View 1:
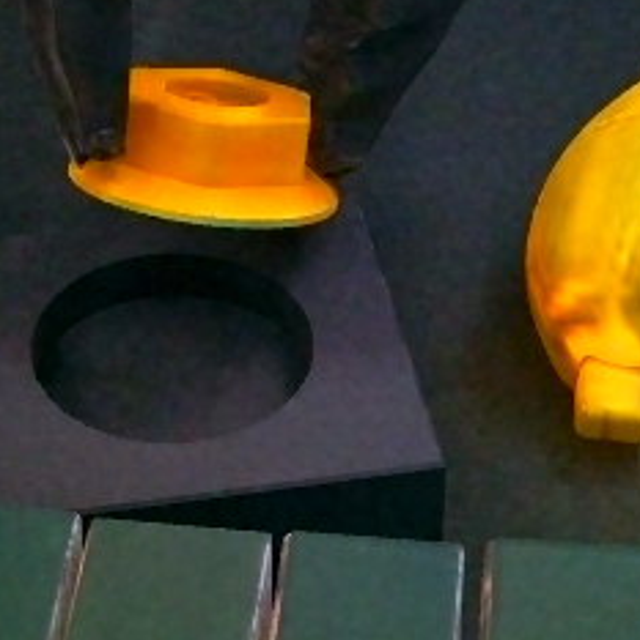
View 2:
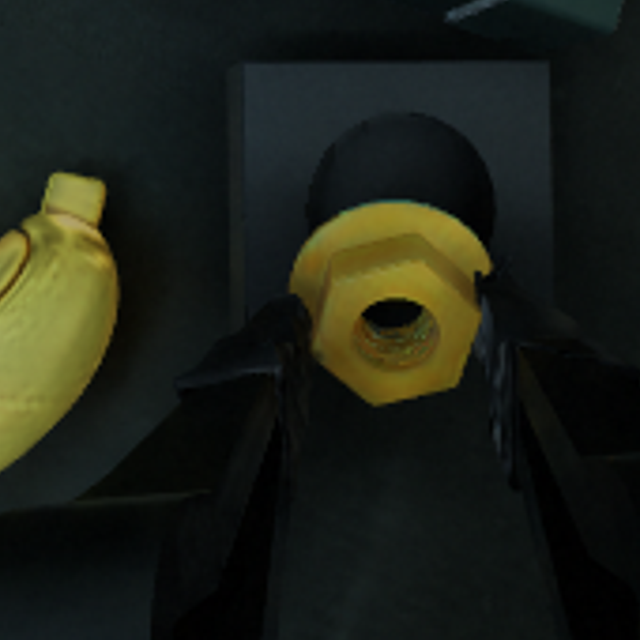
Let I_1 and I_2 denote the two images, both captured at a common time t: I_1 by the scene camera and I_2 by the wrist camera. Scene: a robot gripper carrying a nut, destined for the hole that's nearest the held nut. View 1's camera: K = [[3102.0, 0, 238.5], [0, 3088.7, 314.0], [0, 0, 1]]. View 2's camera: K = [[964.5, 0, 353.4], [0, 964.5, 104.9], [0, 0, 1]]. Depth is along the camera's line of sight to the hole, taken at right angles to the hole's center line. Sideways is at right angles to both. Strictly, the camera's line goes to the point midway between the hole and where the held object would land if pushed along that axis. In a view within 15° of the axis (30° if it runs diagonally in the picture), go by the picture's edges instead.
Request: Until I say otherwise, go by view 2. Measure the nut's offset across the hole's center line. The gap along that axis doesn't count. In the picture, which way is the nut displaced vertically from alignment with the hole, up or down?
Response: Down

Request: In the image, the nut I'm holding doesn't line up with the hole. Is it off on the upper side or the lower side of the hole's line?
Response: lower

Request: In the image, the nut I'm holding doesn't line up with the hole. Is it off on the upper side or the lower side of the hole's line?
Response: lower

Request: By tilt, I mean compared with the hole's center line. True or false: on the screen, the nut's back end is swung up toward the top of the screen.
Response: False

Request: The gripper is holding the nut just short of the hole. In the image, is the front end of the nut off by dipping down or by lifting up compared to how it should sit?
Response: up

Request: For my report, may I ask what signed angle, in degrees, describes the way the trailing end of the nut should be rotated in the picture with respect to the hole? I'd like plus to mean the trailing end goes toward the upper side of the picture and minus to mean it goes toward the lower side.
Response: +25.2°

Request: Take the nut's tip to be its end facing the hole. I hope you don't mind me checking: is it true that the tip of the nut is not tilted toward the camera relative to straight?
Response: Yes

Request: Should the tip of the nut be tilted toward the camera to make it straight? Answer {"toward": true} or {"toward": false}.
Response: {"toward": true}
